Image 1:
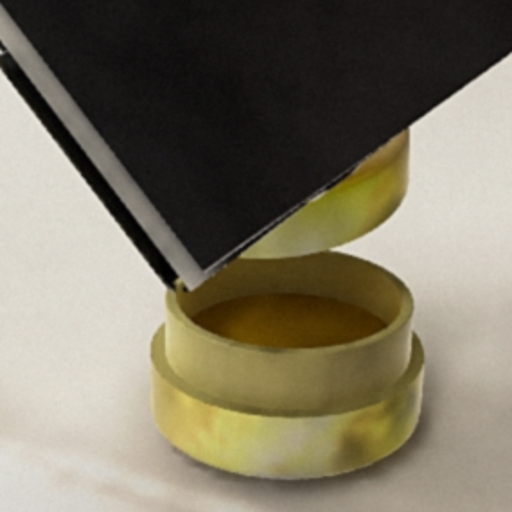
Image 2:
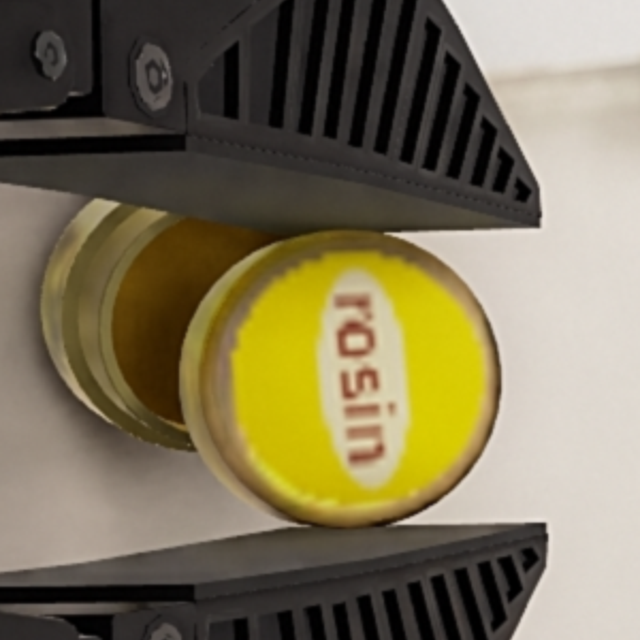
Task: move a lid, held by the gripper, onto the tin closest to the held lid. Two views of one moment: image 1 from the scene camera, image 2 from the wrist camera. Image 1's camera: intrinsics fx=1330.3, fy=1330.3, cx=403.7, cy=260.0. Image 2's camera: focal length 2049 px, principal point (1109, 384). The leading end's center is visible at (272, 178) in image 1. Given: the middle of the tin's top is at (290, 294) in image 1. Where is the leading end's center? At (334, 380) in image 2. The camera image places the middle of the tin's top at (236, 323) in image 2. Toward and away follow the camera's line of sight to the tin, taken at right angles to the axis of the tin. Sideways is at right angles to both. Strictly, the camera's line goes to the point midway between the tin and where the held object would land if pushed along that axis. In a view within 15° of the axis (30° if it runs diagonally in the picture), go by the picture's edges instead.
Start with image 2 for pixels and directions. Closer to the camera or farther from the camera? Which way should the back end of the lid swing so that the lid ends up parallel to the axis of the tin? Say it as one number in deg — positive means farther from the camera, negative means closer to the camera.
+8.6
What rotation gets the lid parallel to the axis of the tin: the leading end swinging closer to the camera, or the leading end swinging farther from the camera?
Closer
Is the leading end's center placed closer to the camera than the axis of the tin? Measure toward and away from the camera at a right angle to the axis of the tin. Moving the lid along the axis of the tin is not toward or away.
No
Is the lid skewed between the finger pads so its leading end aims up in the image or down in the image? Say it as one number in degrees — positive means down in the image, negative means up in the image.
-0.1
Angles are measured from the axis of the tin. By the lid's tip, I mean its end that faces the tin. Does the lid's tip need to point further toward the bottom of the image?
No
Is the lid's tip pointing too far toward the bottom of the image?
Yes
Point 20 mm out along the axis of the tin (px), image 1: (297, 118)
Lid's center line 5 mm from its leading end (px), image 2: (351, 379)
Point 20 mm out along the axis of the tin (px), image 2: (313, 359)
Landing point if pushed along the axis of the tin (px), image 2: (293, 361)
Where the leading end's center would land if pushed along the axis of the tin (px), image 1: (269, 267)
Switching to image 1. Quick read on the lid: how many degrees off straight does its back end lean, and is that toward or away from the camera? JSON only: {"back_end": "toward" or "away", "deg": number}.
{"back_end": "toward", "deg": 11.9}
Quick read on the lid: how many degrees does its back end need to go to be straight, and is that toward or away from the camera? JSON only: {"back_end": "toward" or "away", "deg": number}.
{"back_end": "away", "deg": 11.9}
